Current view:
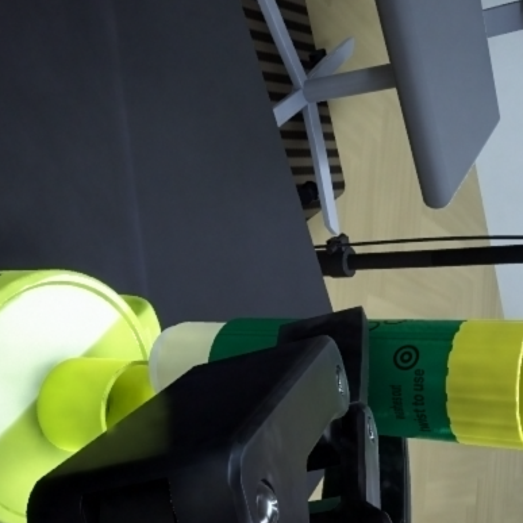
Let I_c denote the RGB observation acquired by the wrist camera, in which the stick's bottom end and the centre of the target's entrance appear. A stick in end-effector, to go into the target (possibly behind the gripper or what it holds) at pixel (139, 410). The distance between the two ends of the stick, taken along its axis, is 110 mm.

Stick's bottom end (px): (175, 365)
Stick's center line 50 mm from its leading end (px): (313, 373)
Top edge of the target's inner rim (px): (143, 364)
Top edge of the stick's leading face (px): (178, 325)
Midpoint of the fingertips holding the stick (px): (348, 379)
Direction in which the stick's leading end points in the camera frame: [-0.85, -0.04, 0.52]
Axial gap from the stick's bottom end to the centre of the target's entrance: 5.5 mm
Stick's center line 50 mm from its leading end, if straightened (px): (313, 372)
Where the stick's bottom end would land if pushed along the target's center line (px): (161, 364)
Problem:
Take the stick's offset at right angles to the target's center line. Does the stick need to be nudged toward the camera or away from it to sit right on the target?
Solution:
Toward it
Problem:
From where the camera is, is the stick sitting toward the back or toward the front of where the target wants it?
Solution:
back
